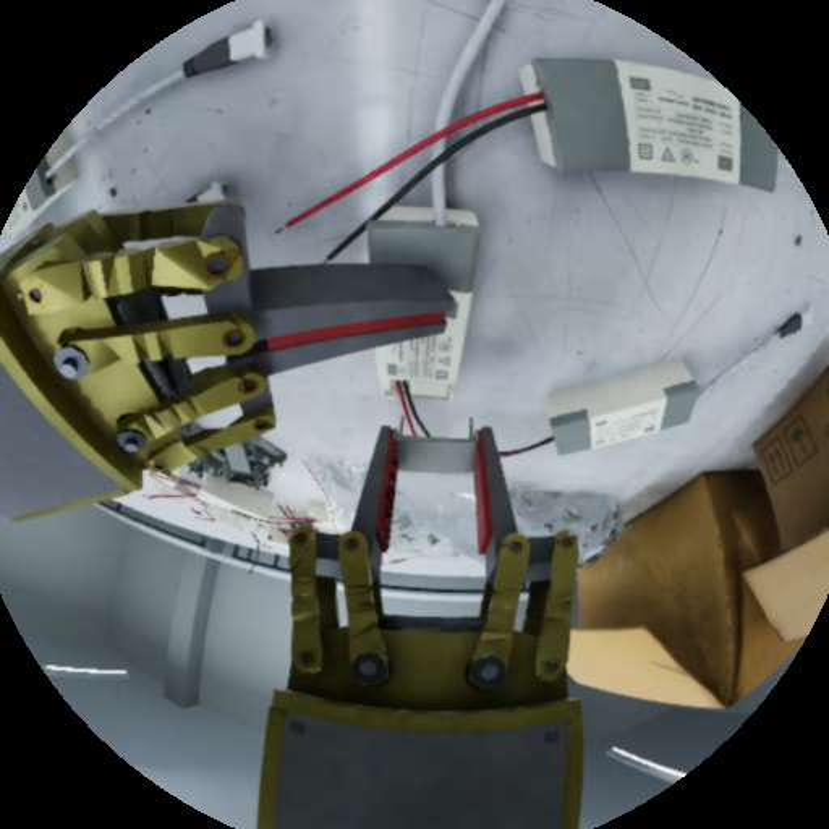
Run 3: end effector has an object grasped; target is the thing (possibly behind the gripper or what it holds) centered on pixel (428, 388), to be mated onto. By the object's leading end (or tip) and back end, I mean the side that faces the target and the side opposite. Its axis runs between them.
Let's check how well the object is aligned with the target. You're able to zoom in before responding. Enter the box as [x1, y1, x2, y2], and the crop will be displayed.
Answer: [350, 340, 520, 510]
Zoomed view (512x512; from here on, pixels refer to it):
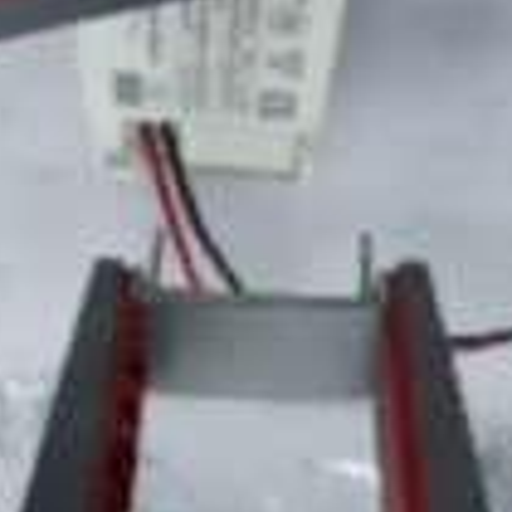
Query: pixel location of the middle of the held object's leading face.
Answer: [261, 274]
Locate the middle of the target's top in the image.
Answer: [238, 144]
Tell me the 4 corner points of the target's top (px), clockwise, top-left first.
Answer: [180, 115], [300, 124], [292, 173], [179, 164]
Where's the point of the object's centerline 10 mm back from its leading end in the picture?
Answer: [260, 317]
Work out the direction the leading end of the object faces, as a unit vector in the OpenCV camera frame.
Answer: [0.08, -0.69, 0.72]
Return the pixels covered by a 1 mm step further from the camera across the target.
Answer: 3.8
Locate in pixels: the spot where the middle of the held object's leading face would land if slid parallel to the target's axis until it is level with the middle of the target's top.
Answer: [265, 199]
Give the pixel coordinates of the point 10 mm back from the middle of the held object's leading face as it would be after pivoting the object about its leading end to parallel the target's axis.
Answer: [259, 324]
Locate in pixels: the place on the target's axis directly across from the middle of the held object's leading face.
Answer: [233, 222]
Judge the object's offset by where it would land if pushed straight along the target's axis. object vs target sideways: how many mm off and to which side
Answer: 5 mm, right
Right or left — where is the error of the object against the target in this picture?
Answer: Right
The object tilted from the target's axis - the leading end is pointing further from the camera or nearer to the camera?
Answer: further
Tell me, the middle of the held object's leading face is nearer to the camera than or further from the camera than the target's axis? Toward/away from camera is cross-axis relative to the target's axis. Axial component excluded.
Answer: further
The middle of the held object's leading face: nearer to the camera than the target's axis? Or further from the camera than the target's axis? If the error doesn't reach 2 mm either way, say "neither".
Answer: further
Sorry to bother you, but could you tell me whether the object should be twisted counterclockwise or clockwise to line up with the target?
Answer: Clockwise
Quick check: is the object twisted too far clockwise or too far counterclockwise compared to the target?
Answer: counterclockwise
